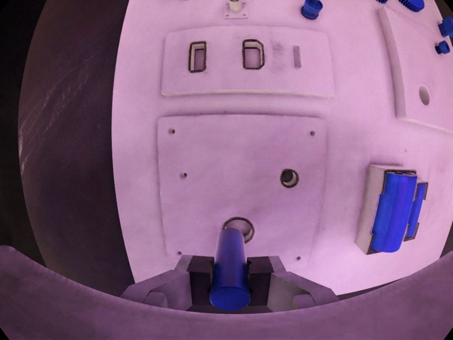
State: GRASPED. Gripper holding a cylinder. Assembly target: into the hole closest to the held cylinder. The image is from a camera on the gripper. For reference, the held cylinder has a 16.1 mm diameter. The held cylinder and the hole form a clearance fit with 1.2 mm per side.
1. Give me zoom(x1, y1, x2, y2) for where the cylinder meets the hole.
zoom(170, 180, 300, 310)
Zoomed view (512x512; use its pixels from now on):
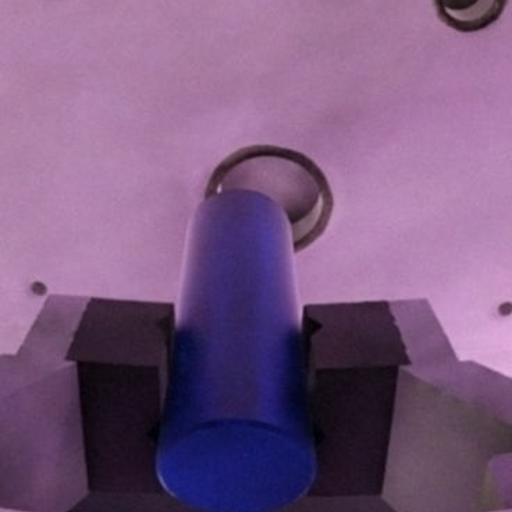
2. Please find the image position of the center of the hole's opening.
(268, 204)
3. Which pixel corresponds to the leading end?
(239, 232)
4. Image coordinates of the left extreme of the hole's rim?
(215, 197)
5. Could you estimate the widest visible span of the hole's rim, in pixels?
107 px
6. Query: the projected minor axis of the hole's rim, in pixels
92 px
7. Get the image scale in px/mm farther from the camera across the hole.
5.0
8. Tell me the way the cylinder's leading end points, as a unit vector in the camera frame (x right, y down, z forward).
[0.03, -0.18, 0.98]
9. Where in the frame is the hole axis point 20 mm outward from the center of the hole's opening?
(262, 264)
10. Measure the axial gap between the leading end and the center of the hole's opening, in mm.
15.0 mm
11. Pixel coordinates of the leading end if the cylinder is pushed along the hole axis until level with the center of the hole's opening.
(246, 189)
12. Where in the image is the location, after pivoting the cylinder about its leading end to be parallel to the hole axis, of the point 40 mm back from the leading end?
(207, 406)
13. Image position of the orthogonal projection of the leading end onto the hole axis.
(264, 248)
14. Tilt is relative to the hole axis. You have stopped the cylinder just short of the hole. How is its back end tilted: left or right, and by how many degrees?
Right, 4°
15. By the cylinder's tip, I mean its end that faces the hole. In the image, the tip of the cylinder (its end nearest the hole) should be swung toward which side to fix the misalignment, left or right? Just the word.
right
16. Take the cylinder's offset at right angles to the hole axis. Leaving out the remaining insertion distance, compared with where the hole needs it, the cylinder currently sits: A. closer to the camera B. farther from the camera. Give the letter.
A
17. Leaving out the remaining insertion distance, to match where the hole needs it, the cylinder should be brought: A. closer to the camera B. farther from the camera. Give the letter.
B
